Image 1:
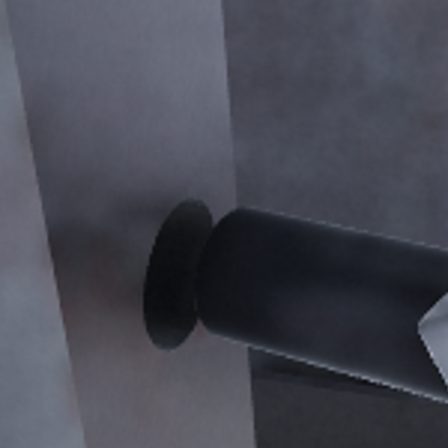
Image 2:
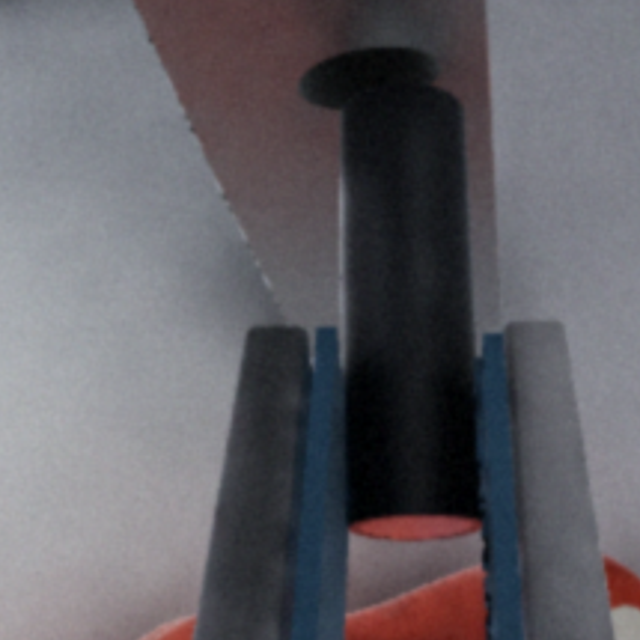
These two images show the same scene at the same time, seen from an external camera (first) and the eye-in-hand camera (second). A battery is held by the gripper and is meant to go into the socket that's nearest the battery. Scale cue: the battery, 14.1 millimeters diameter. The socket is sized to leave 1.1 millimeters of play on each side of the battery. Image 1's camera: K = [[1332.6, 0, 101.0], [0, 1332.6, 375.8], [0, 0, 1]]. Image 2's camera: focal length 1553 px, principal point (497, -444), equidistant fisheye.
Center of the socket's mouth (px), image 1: (181, 275)
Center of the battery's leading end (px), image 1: (219, 268)
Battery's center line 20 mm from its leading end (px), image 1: (388, 310)
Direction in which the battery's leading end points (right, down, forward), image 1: [-0.78, -0.25, 0.58]
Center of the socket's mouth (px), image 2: (369, 79)
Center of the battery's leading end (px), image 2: (402, 99)
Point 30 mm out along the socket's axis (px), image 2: (413, 324)
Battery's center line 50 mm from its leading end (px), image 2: (416, 524)
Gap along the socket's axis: 2.9 mm
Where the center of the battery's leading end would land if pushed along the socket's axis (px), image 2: (398, 77)
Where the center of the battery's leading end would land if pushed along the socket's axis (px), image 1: (195, 263)
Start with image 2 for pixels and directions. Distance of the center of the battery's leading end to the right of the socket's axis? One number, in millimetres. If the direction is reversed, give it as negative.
3.3
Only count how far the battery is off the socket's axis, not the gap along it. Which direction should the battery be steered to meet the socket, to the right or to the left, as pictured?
It should be steered to the left.
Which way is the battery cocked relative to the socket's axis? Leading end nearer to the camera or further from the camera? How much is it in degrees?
Further, 3.4°
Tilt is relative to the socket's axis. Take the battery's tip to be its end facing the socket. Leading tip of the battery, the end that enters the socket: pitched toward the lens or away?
Away
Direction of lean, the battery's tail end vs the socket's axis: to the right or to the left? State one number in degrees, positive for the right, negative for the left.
-7.8
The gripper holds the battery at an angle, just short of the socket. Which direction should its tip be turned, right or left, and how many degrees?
Left, 7.8 degrees
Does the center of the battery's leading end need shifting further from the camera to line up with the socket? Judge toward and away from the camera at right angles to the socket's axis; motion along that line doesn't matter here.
No
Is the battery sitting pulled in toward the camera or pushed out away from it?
Pushed out away from the camera, 0.6 mm.
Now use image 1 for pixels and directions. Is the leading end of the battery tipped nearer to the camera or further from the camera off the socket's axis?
Further
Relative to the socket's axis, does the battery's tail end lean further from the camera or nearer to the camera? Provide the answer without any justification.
Nearer
